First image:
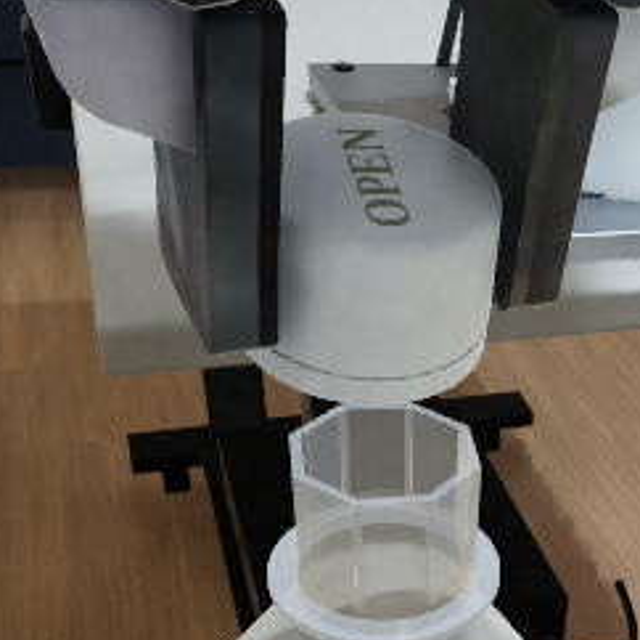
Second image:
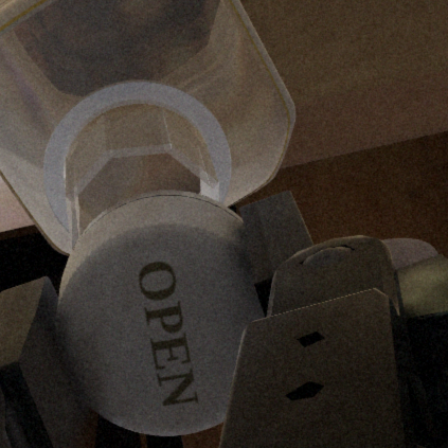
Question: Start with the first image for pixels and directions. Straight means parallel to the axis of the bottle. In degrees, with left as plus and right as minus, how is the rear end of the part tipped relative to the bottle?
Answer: -5°
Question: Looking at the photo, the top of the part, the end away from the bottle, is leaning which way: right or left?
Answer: right
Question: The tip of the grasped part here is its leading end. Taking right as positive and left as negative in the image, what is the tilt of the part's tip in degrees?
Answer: -5°
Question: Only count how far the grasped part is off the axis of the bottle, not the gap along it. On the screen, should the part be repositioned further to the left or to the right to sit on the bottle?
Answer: It should be repositioned further to the right.
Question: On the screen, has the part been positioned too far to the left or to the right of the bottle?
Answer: It has been positioned too far to the left.
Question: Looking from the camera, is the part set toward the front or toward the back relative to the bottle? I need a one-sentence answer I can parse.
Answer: It is set toward the back.
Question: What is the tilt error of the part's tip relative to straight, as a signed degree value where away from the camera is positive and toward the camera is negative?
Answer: +11°
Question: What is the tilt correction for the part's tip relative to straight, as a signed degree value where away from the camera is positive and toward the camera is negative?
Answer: -11°
